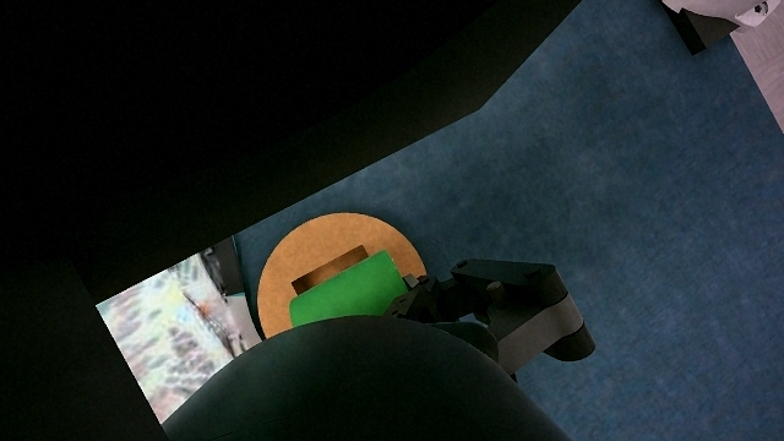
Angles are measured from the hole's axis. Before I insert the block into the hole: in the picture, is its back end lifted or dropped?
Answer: Lifted
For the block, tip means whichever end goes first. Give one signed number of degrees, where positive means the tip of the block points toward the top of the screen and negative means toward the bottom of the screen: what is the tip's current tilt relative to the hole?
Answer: -5
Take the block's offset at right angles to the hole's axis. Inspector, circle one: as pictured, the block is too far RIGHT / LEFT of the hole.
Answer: Right
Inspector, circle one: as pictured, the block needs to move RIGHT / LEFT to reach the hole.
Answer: Left
